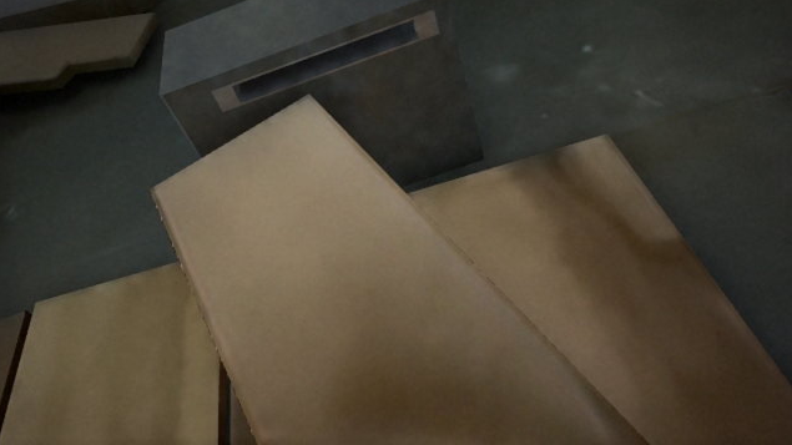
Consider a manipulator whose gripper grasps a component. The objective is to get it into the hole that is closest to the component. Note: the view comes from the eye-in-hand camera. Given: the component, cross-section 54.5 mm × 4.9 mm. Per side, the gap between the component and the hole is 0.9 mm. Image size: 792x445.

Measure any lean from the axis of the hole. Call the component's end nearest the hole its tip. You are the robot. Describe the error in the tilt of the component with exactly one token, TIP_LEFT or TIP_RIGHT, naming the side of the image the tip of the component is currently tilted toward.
TIP_LEFT

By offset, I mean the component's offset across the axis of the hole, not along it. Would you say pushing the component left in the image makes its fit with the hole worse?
Yes

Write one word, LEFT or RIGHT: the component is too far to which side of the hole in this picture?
LEFT

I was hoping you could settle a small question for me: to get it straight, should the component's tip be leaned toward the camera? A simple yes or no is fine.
Yes

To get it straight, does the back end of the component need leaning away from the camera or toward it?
Away from the camera

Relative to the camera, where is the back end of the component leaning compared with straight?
Toward the camera

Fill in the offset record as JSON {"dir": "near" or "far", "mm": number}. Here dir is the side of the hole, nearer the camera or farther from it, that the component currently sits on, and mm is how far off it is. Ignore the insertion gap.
{"dir": "far", "mm": 18}
